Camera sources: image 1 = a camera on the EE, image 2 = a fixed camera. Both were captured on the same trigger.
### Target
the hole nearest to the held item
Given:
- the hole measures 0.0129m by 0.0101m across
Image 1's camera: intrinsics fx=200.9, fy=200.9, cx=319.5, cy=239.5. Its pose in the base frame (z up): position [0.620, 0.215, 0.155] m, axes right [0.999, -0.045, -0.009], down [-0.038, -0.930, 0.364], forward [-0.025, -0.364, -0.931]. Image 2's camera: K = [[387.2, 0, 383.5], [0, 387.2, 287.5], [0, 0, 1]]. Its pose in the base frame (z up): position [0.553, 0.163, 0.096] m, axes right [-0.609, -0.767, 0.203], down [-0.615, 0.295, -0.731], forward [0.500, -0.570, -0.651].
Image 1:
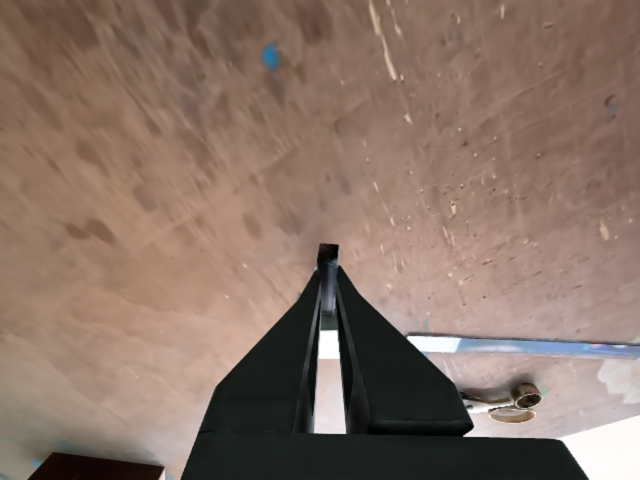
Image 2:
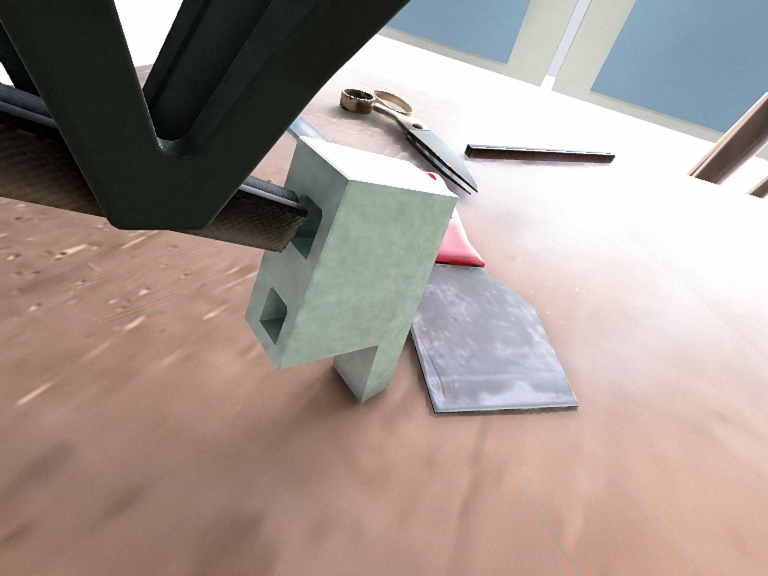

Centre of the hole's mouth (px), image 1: (325,308)
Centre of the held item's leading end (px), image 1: (327,304)
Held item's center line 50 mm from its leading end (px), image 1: (327,264)
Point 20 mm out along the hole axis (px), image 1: (325,288)
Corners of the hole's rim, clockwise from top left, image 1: (318,300), (332,299), (333,316), (318,316)
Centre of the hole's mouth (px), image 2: (304,225)
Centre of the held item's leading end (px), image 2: (286,221)
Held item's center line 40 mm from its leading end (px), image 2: (71,153)
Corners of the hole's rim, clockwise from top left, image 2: (302,190), (324,212), (306,260), (286,237)
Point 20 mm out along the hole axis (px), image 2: (218,221)
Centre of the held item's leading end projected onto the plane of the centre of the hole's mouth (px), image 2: (301,221)
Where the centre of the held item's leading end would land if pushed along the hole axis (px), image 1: (327,308)

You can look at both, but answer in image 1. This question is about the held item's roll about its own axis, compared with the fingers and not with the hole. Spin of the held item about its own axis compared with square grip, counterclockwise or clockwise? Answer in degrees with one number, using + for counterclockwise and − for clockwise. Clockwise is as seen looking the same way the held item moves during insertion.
-7

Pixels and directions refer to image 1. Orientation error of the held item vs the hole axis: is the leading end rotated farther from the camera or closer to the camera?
Farther

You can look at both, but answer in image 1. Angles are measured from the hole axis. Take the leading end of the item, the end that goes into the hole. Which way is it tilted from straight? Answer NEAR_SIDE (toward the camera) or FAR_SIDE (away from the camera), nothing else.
FAR_SIDE

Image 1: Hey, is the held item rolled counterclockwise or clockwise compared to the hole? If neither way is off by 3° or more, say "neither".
Clockwise

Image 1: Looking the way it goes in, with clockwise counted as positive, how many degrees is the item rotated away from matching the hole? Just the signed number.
+8

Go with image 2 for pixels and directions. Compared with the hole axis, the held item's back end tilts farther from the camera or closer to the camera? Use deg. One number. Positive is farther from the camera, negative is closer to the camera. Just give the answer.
-8

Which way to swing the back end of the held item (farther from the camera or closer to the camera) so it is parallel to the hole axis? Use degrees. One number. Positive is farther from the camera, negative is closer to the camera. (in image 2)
8

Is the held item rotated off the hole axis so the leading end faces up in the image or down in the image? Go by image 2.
Down

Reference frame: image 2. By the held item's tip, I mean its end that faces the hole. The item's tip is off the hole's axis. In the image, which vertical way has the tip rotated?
Down
